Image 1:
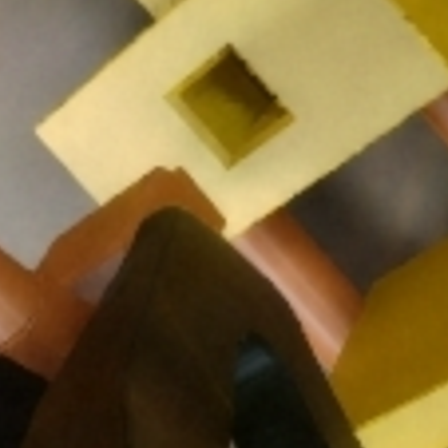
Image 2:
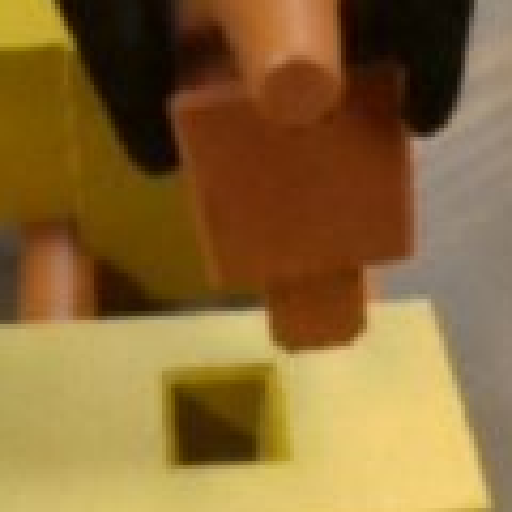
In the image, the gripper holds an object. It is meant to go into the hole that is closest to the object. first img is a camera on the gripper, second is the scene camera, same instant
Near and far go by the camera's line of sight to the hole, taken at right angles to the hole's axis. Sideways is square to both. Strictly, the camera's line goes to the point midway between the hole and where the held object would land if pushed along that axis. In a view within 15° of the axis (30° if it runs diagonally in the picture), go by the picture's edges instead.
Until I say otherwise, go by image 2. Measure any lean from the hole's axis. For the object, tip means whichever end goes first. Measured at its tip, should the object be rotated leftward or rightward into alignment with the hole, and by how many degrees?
Leftward, 11°

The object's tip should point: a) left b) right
a

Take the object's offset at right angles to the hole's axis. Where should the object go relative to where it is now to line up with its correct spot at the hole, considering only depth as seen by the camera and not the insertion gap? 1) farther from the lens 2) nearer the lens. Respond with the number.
2

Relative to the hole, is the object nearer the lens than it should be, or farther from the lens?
Farther

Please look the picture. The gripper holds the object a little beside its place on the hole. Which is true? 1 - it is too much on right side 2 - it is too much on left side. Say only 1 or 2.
1

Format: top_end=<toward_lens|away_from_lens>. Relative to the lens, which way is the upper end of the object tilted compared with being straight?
top_end=away_from_lens

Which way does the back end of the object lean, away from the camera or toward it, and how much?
Away from the camera, 2 degrees.

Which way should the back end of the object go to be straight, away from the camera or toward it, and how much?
Toward the camera, 2 degrees.
